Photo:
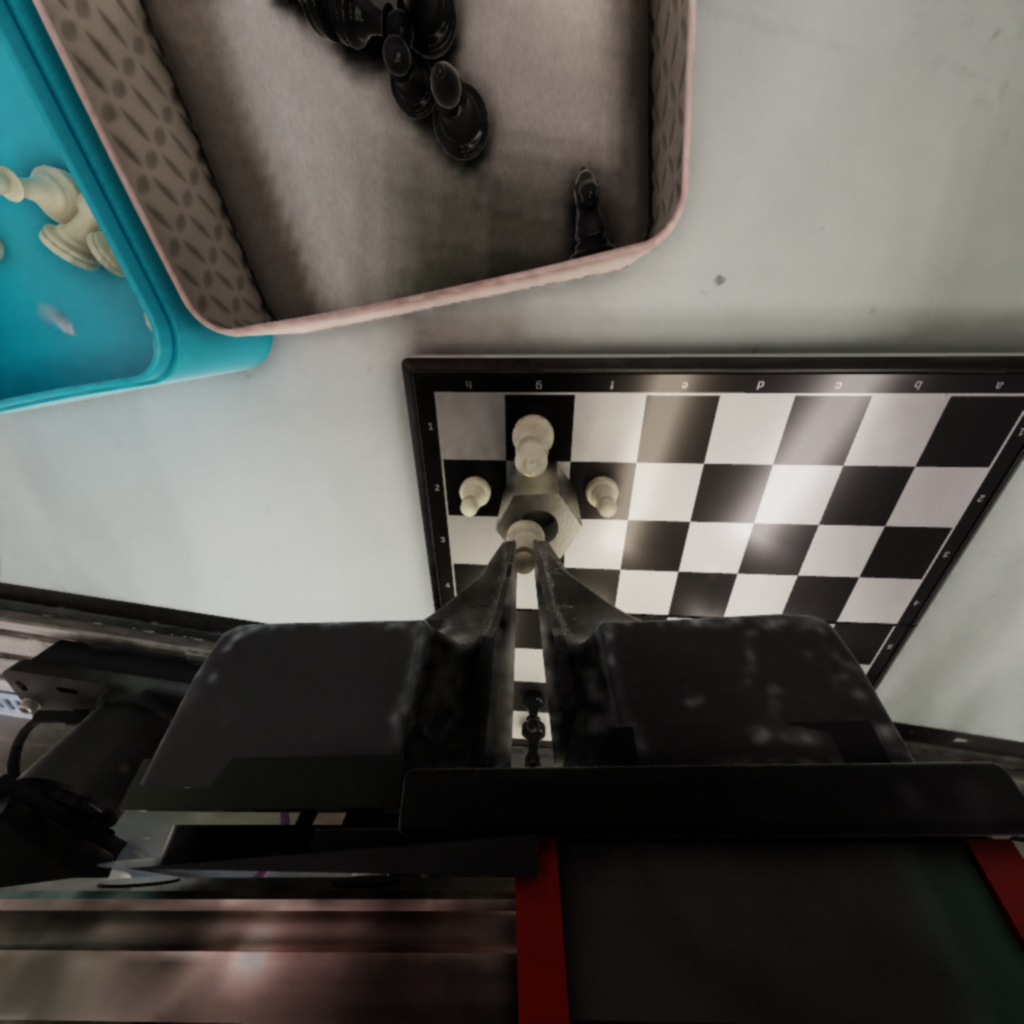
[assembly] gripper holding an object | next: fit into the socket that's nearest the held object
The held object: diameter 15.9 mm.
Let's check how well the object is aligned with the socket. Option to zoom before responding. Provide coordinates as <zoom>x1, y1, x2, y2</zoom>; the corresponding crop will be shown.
<zoom>470, 510, 570, 610</zoom>
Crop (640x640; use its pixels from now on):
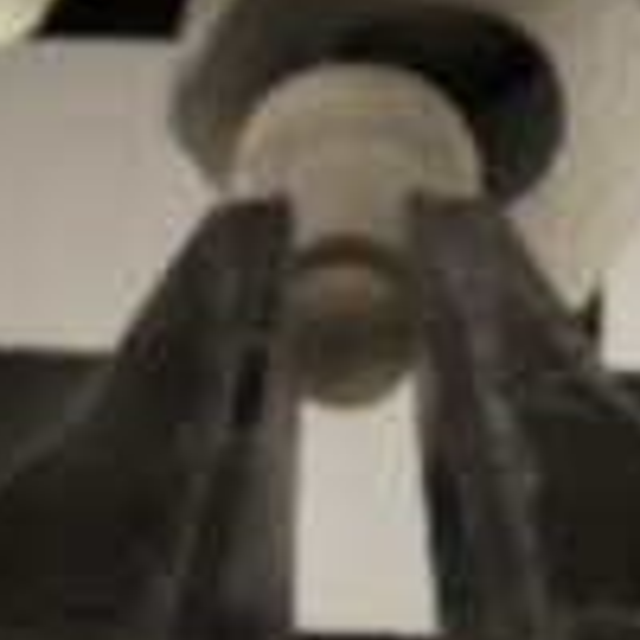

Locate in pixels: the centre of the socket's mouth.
(437, 115)

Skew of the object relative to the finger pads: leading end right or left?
right

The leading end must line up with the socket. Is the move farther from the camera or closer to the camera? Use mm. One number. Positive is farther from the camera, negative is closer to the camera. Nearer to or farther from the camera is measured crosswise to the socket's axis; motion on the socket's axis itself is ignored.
-2.7

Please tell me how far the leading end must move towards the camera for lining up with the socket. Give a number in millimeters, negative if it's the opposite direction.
2.7

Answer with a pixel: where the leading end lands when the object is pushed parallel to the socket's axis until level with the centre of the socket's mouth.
(358, 146)

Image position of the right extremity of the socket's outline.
(565, 122)

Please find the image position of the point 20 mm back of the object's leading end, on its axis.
(345, 336)

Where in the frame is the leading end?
(357, 167)

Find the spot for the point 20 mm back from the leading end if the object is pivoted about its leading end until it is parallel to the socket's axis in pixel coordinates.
(343, 342)

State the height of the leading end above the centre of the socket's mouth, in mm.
2.7 mm

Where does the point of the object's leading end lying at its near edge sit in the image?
(361, 59)

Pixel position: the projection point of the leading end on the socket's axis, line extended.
(436, 136)
